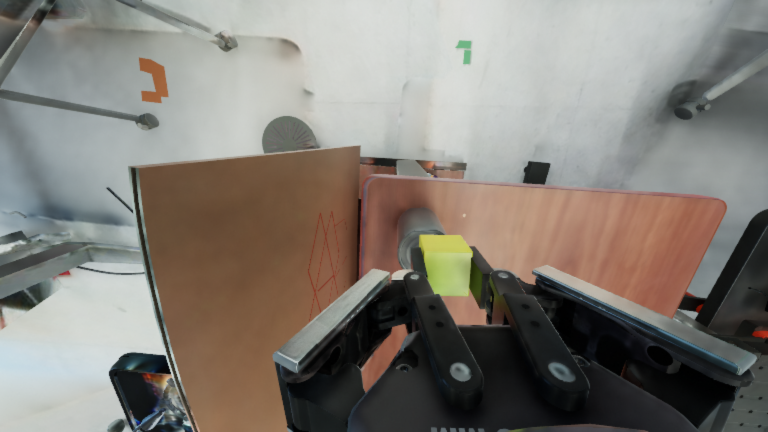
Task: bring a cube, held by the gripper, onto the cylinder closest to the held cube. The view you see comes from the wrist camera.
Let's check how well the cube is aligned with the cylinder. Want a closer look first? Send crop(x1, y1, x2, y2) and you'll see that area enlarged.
crop(390, 150, 530, 290)
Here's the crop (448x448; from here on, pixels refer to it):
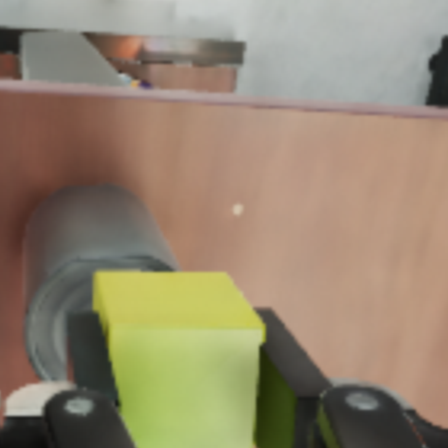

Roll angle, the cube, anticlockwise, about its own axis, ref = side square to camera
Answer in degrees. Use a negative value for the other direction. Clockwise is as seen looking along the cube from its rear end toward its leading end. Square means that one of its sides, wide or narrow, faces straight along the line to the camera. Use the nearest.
-23

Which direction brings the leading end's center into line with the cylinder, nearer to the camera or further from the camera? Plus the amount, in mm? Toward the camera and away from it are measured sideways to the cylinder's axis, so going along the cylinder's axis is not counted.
further, 3.9 mm

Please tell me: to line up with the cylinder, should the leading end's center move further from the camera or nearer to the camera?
further

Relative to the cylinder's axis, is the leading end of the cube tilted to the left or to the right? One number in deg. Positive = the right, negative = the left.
-1
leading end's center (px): [156, 334]
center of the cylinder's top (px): [112, 333]
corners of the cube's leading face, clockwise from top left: [93, 269], [226, 271], [216, 396], [89, 394]
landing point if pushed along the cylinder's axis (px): [147, 308]
